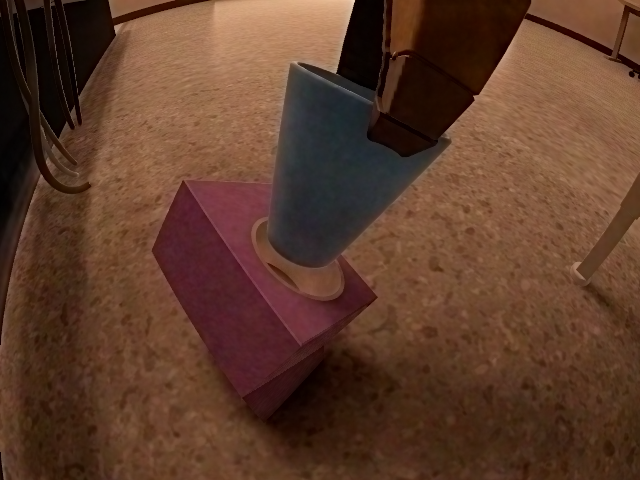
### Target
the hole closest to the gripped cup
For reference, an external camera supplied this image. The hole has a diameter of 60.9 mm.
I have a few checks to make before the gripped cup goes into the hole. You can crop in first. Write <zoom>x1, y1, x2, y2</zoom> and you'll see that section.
<zoom>180, 80, 490, 390</zoom>
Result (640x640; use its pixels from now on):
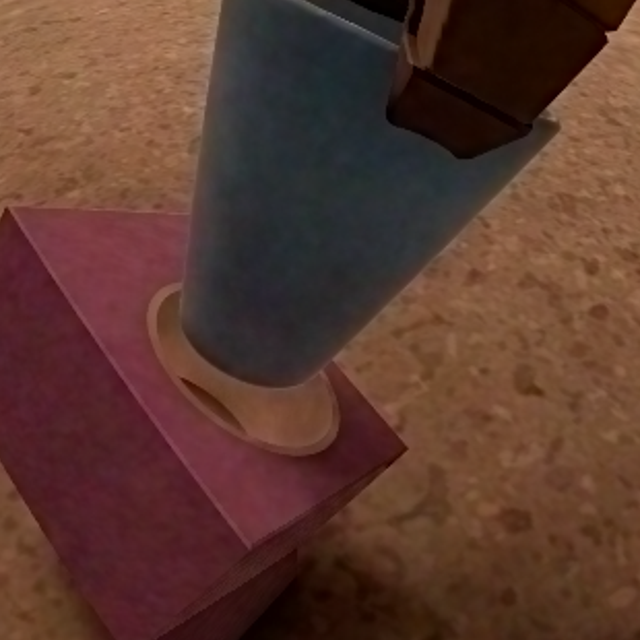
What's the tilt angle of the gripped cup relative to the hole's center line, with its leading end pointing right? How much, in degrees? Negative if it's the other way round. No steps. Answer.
11.3
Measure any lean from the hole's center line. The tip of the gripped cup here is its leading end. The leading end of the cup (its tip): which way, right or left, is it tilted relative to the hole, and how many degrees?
Right, 11.3°
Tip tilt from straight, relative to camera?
4.6° away from the camera.
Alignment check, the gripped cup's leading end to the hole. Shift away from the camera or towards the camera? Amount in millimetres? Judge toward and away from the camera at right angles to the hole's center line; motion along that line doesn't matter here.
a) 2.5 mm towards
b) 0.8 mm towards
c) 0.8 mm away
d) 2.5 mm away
d
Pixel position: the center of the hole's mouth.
[248, 362]
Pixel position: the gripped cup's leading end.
[248, 340]
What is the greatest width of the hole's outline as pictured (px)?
210
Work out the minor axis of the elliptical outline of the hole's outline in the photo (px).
108
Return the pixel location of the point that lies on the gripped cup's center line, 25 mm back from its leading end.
[283, 268]
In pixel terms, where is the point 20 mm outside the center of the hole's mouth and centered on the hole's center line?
[288, 314]
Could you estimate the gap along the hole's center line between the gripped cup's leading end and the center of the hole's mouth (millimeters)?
6.9
